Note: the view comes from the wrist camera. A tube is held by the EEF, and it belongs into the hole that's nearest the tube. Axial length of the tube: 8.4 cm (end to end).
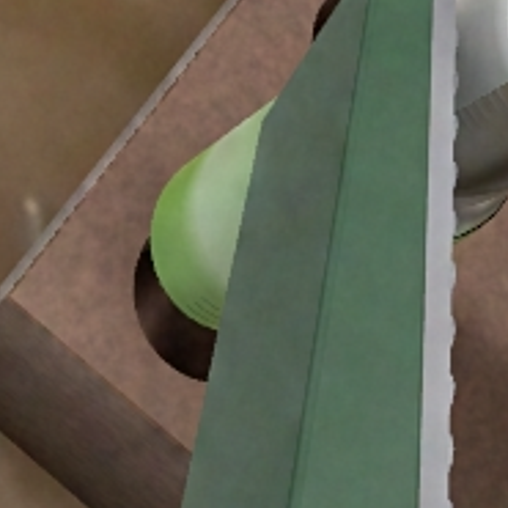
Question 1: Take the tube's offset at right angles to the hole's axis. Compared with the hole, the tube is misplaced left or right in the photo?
Left
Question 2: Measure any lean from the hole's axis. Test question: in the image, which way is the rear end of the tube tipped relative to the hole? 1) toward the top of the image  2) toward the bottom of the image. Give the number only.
2
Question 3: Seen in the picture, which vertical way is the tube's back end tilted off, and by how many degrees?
Down, 4°
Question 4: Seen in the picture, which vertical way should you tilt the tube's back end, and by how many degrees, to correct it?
Up, 4°
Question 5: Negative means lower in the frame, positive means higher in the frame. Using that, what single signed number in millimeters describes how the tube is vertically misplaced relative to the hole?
+1.1 mm
